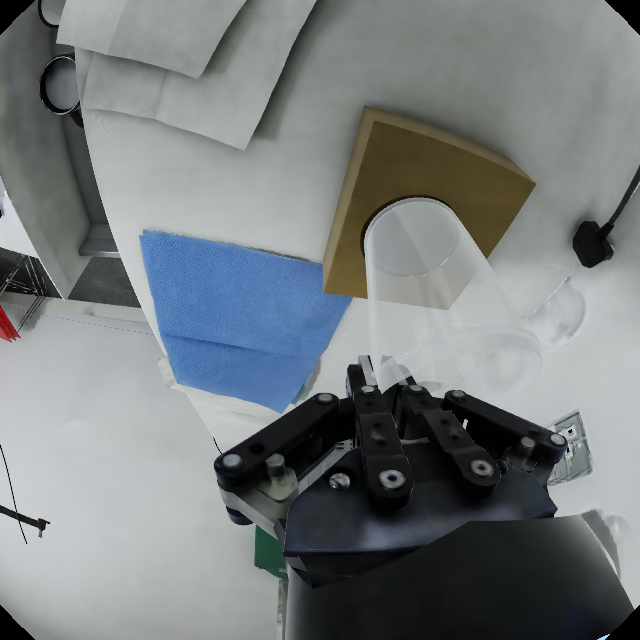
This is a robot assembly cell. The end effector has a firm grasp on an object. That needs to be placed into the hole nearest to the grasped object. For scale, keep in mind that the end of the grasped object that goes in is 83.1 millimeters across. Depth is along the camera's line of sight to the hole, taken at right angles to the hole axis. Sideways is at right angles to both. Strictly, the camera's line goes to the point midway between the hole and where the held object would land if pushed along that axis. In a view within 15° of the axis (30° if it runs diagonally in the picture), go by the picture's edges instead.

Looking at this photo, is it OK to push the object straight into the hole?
No. Shift the object 1.1 mm left and 1.0 mm to the far side. Then slide it straight in.
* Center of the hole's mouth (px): [412, 240]
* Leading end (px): [413, 239]
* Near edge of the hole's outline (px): [396, 198]
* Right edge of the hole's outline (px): [460, 224]
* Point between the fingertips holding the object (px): [373, 371]
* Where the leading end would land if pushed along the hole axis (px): [413, 238]
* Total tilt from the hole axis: 1°
